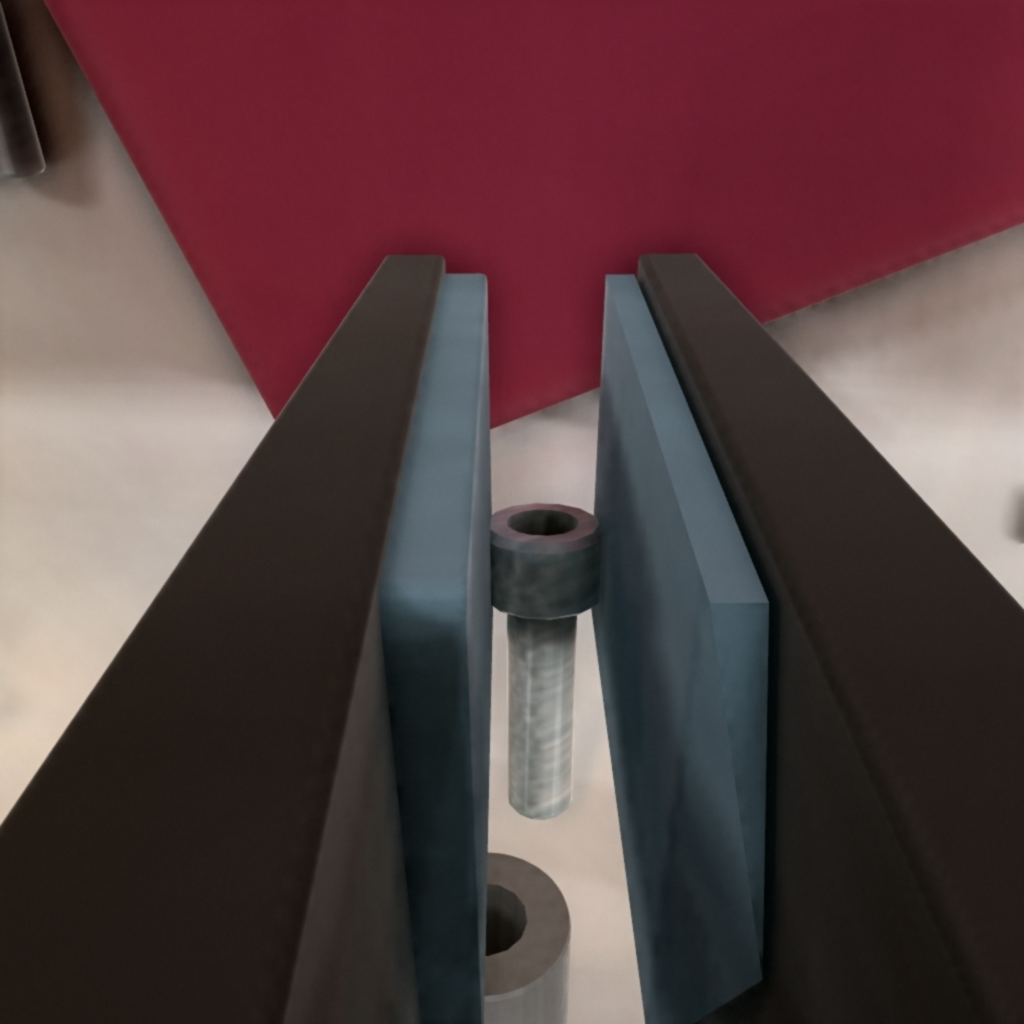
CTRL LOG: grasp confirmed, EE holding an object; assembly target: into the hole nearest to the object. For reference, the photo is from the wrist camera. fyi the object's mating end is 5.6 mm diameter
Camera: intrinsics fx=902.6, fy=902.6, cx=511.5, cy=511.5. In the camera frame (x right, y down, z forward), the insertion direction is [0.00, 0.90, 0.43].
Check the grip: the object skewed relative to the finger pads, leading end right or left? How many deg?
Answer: 0°
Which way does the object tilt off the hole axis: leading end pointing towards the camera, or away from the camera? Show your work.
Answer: If it were straight, the object would be seen about 47° from end-on
It's seen about 52° from end-on
Its tail end leans 52 - 47 = 5° away from the camera, so its leading end points towards the camera
=> towards
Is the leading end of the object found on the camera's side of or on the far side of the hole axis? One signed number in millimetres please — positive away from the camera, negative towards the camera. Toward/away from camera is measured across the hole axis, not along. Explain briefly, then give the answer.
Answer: Leading end at (539, 801), hole at (483, 918)
Gap along the axis ≈ 14.5 mm
Pushed straight in, it lands at (537, 919)
Its miss has a component of 1.9 px towards the camera
Scale that way ≈ 8.91 px/mm
Offset = 1.9 / 8.91 = 0.2 mm
=> -0.2
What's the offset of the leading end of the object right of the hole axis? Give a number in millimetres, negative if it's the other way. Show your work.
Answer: Leading end at (539, 801), hole at (483, 918)
Gap along the axis ≈ 14.5 mm
Pushed straight in, it lands at (537, 919)
Its miss has a component of 53.8 px right
Scale that way ≈ 10.66 px/mm
Offset = 53.8 / 10.66 = 5.0 mm
=> 5.0
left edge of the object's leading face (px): (507, 801)
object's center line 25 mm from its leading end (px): (542, 534)
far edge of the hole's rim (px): (484, 883)
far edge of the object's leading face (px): (538, 781)
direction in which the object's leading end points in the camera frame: [0.00, 0.94, 0.35]
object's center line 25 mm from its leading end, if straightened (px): (544, 545)
